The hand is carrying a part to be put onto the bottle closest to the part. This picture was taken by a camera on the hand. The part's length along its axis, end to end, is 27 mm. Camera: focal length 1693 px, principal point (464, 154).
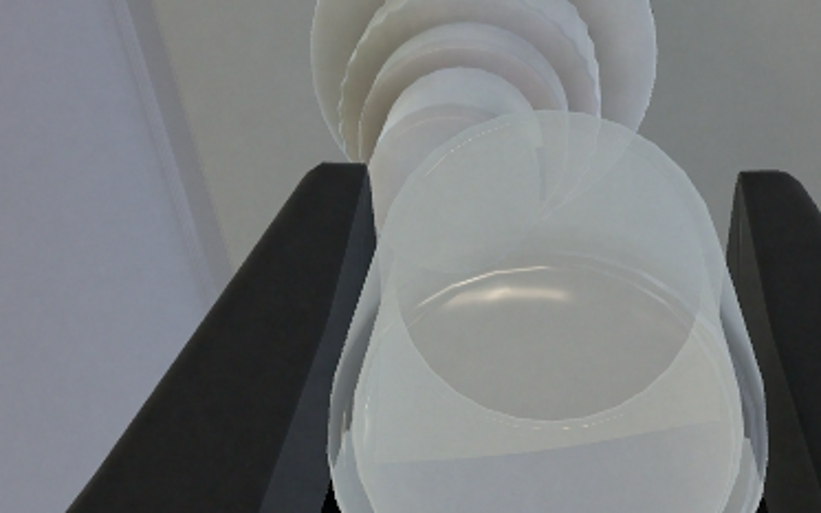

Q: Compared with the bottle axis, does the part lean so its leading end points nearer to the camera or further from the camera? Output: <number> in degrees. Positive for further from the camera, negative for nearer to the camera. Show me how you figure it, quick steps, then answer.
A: Leading end at (548, 275)
20 mm back along its center line: (546, 401)
If it were straight, that would be at (542, 410)
The difference has a component of 10.2 px nearer to the camera
At about 17.92 px/mm, that's 10.2 / 17.92 = 0.6 mm
Its back end leans asin(0.6 / 20) = 2° that way, so its leading end points further from the camera
Final answer: 2
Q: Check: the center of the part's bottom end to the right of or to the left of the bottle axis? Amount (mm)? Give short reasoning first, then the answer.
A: Leading end at (548, 275), bottle at (451, 193)
Gap along the axis ≈ 24.2 mm
Pushed straight on, it lands at (552, 164)
Its miss has a component of 96.2 px to the right
Scale that way ≈ 13.04 px/mm
Offset = 96.2 / 13.04 = 7.4 mm
Final answer: right, 7.4 mm
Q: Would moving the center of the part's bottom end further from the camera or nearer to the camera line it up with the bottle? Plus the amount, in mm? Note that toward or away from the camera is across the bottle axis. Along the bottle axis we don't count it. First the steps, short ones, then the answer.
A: Leading end at (548, 275), bottle at (451, 193)
Gap along the axis ≈ 24.2 mm
Pushed straight on, it lands at (552, 164)
Its miss has a component of 42.7 px nearer to the camera
Scale that way ≈ 12.46 px/mm
Offset = 42.7 / 12.46 = 3.4 mm
Final answer: further, 3.4 mm
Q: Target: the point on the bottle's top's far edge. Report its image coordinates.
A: (440, 276)
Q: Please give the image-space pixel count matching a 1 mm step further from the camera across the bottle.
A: 12.4
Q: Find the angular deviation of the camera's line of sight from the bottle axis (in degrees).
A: 18°
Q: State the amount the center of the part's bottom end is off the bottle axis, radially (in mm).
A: 8.1 mm
